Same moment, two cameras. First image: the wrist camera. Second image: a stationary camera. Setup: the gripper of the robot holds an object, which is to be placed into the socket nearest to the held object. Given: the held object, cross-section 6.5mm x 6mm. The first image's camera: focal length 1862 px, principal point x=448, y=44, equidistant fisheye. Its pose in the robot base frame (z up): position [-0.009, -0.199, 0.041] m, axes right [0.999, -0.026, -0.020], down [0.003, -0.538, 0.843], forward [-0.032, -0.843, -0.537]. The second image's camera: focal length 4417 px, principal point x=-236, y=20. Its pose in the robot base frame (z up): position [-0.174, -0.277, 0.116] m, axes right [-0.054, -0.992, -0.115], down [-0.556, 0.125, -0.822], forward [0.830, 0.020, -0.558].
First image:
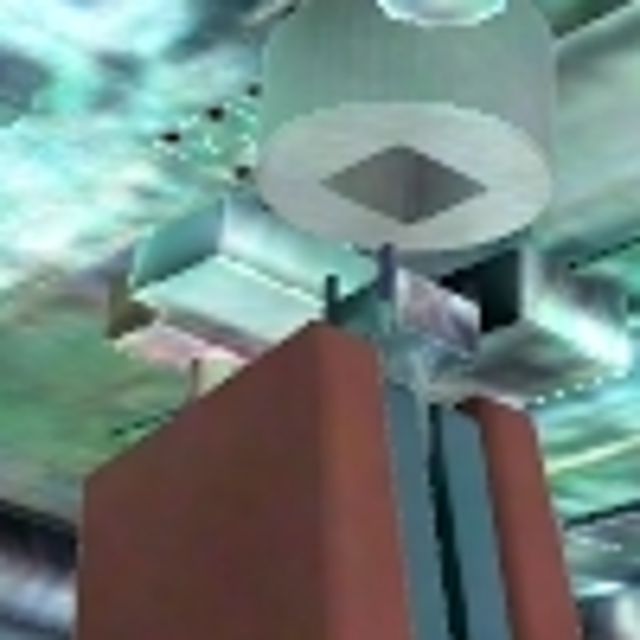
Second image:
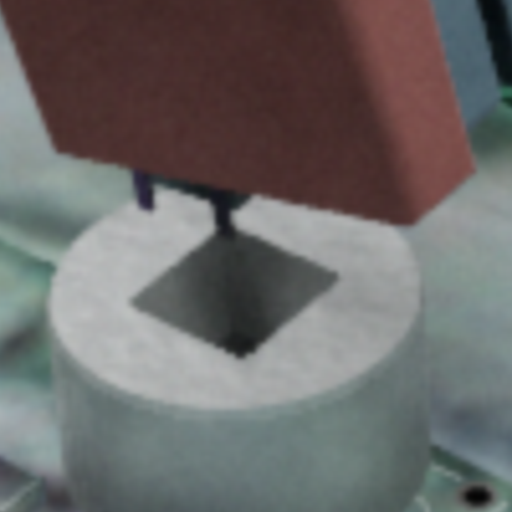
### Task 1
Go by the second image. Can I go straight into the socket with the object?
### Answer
No. Swing the object's back end 5 degrees to the right, pivoting on its leading end. Then push it straight in.
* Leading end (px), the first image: x=399, y=281
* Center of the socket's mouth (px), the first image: x=403, y=186
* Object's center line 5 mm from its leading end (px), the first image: x=400, y=361
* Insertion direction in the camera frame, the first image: [0.02, -0.84, 0.54]
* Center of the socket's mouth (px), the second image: x=234, y=290
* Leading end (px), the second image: x=229, y=186
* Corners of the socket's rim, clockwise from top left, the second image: x=123, y=304, x=226, y=223, x=344, y=275, x=243, y=359
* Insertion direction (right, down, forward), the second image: [0.12, 0.82, 0.56]
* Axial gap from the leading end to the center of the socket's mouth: 5.9 mm
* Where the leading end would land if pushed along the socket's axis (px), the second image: x=236, y=290
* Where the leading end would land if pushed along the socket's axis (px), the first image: x=403, y=187
